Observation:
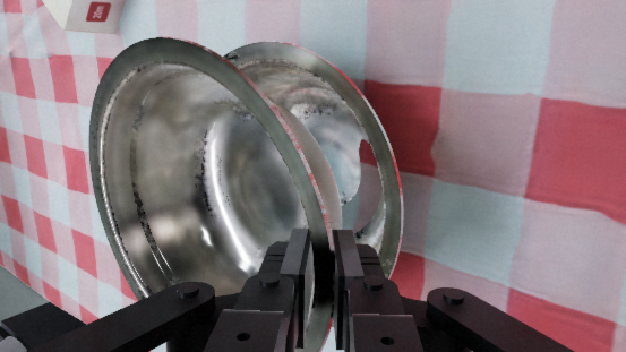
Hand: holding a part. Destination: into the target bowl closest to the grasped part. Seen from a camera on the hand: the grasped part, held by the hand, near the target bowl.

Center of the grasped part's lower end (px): (270, 192)
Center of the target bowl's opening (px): (273, 191)
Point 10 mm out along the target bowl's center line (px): (258, 197)
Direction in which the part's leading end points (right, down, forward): [0.59, -0.28, 0.75]
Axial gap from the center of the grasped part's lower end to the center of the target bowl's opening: 7.6 mm
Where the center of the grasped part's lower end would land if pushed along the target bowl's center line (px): (282, 188)
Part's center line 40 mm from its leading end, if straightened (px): (196, 217)
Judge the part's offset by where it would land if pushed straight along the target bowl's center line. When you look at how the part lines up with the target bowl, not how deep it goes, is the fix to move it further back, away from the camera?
Yes
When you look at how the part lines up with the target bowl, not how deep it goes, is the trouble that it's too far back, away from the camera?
No
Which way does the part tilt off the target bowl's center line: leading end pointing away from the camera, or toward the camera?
Toward
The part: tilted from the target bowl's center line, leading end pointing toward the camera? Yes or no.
Yes
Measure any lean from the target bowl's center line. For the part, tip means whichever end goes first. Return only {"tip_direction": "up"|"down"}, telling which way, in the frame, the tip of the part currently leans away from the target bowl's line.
{"tip_direction": "up"}
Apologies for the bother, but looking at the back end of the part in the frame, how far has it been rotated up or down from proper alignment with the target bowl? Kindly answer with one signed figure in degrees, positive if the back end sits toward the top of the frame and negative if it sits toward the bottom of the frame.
-3°
